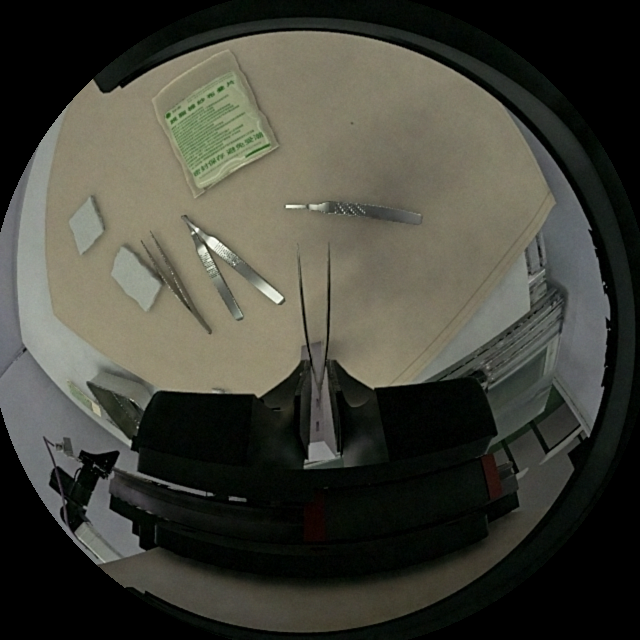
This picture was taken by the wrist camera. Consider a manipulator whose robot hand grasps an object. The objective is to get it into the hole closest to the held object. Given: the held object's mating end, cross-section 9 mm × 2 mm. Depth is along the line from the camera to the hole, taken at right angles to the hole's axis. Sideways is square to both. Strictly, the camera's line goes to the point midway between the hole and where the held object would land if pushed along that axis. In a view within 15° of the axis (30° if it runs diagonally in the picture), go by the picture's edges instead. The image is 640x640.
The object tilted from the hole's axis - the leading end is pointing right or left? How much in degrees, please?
Left, 10.9°

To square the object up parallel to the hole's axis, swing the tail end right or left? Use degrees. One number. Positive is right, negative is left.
-10.9

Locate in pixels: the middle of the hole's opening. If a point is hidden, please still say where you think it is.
(317, 403)

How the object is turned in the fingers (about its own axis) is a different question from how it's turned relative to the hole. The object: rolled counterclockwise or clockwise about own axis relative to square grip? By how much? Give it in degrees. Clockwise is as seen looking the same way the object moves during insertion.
Unclear from this view: somewhere between 18.0° clockwise and 11.0° counterclockwise. A closer look or another angle would help.

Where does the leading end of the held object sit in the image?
(320, 407)

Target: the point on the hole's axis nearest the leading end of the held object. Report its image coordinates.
(316, 402)

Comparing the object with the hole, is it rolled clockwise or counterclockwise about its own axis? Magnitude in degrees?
Can't tell exactly from this view: probably between 8.0° clockwise and 22.0° counterclockwise. A closer look or another angle would help.

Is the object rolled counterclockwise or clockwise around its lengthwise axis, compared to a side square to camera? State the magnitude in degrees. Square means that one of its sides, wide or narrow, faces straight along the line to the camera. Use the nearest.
Unclear from this view: probably between 19.0° clockwise and 10.0° counterclockwise. A closer look or another angle would help.

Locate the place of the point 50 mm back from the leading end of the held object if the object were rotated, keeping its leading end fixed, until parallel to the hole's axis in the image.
(298, 367)

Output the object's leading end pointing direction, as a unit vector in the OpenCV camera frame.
[0.02, 0.75, 0.67]

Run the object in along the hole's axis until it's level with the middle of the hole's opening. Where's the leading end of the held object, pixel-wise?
(320, 408)

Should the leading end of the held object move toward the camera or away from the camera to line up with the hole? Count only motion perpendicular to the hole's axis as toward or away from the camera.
Away

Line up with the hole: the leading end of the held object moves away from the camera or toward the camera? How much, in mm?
Away, 7.4 mm

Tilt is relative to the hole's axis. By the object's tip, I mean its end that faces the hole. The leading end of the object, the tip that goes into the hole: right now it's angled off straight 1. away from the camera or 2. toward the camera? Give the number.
1

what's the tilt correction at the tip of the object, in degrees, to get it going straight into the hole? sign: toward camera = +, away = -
+14.7°
